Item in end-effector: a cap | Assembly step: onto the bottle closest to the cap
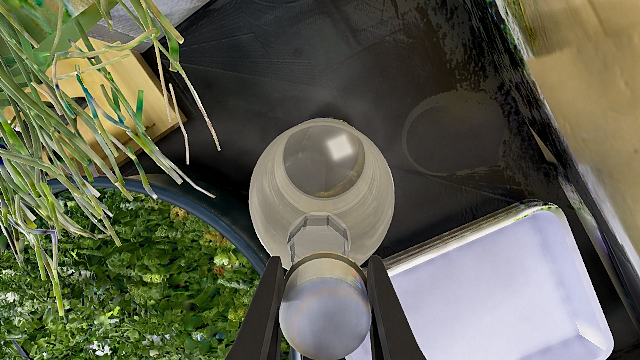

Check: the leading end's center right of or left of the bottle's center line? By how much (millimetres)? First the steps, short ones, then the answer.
Leading end at (325, 294), bottle at (318, 255)
Gap along the axis ≈ 9.0 mm
Pushed straight on, it lands at (325, 282)
Its miss has a component of 8.4 px right
Scale that way ≈ 2.57 px/mm
Offset = 8.4 / 2.57 = 3.3 mm
Final answer: right, 3.3 mm

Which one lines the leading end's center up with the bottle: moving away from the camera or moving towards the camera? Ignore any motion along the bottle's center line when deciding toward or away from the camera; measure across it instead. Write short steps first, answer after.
Leading end at (325, 294), bottle at (318, 255)
Gap along the axis ≈ 9.0 mm
Pushed straight on, it lands at (325, 282)
Its miss has a component of 26.7 px away from the camera
Scale that way ≈ 2.39 px/mm
Offset = 26.7 / 2.39 = 11.2 mm
Final answer: towards
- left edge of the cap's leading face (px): (281, 292)
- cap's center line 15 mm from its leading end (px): (325, 315)
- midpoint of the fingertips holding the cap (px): (325, 262)
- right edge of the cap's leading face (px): (370, 295)
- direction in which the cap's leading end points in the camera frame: [0.02, -0.13, 0.99]
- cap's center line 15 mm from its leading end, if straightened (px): (325, 317)
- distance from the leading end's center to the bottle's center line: 11.6 mm
